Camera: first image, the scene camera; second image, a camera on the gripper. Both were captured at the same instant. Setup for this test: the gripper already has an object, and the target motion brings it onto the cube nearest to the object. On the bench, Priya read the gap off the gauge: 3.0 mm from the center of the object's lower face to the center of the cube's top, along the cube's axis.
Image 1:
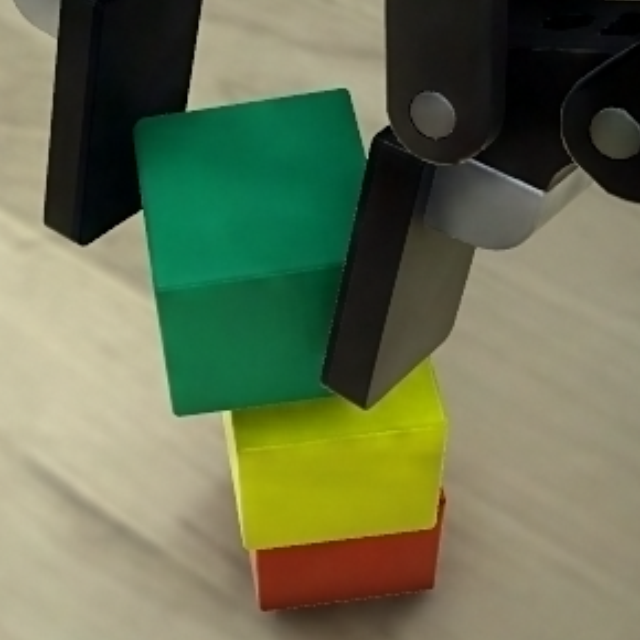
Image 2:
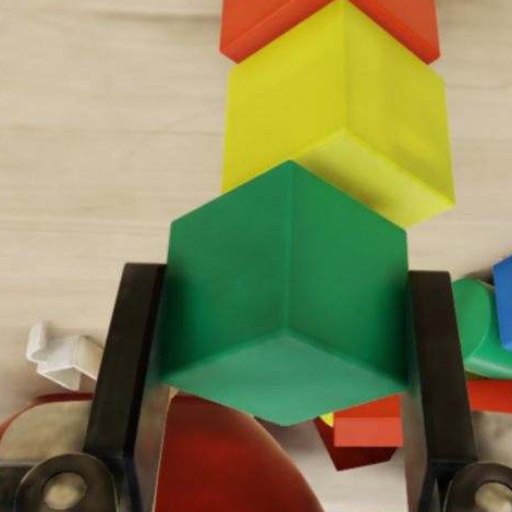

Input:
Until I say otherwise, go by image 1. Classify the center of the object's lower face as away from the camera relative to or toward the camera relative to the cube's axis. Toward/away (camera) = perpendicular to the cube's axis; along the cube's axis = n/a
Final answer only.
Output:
away
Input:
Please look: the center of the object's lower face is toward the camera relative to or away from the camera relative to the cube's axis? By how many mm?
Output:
3.0 mm away
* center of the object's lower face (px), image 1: (263, 319)
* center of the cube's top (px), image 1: (323, 348)
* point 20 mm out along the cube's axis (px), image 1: (324, 260)
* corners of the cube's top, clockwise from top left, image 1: (207, 278), (404, 252), (450, 425), (236, 452)
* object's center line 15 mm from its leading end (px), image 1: (259, 253)
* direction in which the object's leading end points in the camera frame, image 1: [0.16, 0.59, 0.79]
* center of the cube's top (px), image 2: (338, 203)
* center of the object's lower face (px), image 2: (289, 225)
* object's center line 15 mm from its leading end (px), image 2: (287, 303)
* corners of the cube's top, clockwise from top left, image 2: (217, 199), (344, 129), (459, 208), (334, 262)
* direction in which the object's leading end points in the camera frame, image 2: [0.01, -0.86, 0.52]
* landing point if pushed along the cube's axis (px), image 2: (289, 210)
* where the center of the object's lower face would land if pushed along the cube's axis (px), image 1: (264, 332)
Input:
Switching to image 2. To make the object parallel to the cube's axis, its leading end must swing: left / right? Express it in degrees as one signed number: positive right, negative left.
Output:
0
